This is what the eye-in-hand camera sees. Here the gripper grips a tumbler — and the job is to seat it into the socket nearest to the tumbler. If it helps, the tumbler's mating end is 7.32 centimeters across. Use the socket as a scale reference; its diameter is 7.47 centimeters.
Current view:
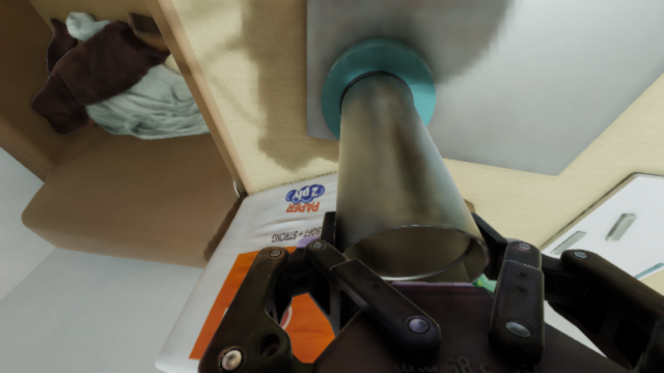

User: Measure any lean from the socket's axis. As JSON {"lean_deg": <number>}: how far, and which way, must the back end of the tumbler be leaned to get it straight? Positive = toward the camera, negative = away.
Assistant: {"lean_deg": -2.7}
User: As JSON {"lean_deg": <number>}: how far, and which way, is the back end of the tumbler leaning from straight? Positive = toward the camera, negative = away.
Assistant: {"lean_deg": 2.7}
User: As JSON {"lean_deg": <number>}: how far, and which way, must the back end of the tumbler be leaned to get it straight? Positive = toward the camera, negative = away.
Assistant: {"lean_deg": -2.7}
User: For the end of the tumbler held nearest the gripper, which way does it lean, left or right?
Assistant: right
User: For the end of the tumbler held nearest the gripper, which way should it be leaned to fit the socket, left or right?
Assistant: left
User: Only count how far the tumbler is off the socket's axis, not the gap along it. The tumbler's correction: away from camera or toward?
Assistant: Away from the camera.
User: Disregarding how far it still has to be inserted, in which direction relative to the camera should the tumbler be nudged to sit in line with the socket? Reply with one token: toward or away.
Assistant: away
